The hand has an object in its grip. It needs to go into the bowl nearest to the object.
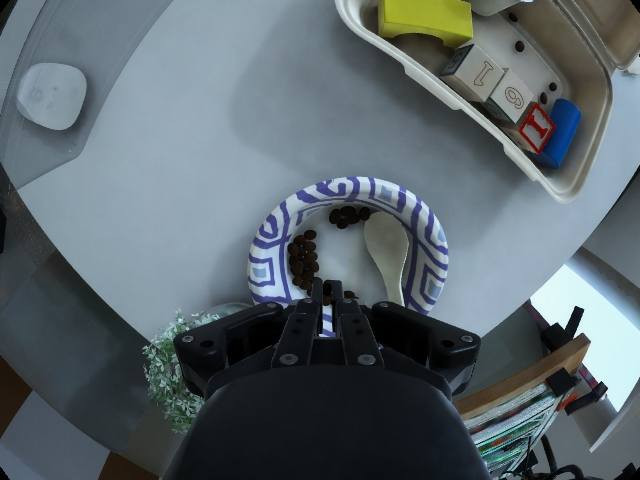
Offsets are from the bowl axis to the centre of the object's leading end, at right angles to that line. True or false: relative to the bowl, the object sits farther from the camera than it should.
False

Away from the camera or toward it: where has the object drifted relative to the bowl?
Toward it

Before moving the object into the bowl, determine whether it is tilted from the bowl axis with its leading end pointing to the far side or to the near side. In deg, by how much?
Unclear from this view: probably between 10° to the near side and 20° to the far side. A closer look or another angle would help.

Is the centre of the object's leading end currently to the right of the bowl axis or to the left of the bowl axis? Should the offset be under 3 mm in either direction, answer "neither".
Left

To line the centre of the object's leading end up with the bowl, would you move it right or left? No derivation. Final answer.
Right

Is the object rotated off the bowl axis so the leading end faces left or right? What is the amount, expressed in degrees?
Can't tell exactly from this view: somewhere between 23° left and 7° right. A closer look or another angle would help.
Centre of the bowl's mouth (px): (351, 283)
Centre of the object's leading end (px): (327, 288)
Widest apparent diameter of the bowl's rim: 180 px
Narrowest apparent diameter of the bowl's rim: 153 px
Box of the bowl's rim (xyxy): [259, 193, 438, 347]
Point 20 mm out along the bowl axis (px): (355, 299)
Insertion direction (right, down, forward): [-0.01, -0.39, 0.92]
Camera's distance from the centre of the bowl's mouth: 19.4 cm
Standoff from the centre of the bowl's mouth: 7.2 mm
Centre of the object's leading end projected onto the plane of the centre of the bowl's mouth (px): (327, 282)
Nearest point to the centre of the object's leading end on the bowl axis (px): (352, 289)
